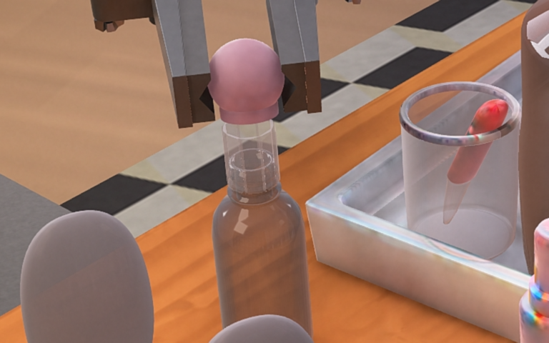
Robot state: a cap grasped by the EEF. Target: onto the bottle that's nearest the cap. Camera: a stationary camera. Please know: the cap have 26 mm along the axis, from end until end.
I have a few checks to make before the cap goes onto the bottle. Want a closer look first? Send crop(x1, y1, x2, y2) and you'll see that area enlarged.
crop(180, 40, 330, 190)
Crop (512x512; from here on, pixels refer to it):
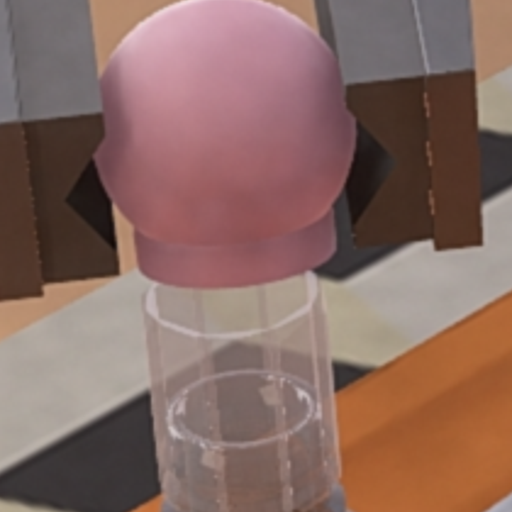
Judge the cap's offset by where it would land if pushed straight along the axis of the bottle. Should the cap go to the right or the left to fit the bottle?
It should go to the left.
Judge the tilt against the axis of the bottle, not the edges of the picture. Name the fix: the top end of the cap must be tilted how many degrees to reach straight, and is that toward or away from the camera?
10.0 degrees toward the camera
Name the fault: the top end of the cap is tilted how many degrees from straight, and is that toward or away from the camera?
10.0 degrees away from the camera
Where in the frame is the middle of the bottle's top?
(232,294)
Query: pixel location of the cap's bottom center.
(237,256)
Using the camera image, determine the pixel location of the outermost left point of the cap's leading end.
(137,267)
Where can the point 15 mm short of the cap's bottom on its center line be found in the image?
(221,108)
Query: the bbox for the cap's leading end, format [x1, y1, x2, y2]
[137, 223, 336, 291]
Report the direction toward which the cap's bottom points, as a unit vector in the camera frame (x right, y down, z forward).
[0.10, 0.93, 0.36]
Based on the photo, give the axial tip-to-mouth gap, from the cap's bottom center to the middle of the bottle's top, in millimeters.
4.0
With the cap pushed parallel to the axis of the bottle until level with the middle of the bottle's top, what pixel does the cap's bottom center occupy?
(240,293)
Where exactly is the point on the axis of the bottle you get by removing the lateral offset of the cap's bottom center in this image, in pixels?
(229,258)
